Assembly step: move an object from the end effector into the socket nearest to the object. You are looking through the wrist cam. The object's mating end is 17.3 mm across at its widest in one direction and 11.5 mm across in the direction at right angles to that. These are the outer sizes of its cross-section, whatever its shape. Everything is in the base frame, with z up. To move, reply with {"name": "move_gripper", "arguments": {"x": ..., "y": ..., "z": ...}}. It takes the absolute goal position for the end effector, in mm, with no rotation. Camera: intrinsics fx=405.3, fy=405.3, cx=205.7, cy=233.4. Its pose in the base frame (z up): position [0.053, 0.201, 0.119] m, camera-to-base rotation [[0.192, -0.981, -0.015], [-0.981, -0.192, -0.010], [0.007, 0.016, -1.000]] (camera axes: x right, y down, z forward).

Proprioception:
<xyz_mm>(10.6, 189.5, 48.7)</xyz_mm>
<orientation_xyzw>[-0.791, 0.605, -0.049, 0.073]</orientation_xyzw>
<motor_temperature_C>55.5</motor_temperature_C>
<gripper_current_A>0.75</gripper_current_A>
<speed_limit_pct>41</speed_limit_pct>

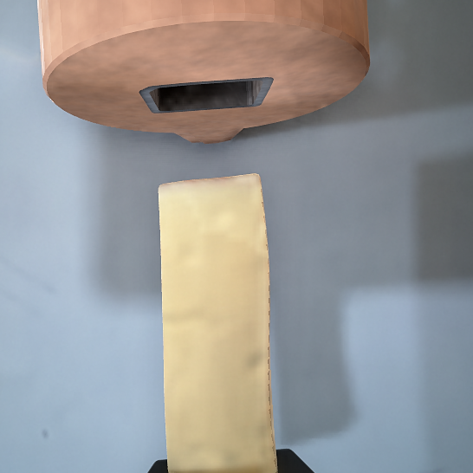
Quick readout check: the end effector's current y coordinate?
189.5

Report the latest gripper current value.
0.75 A
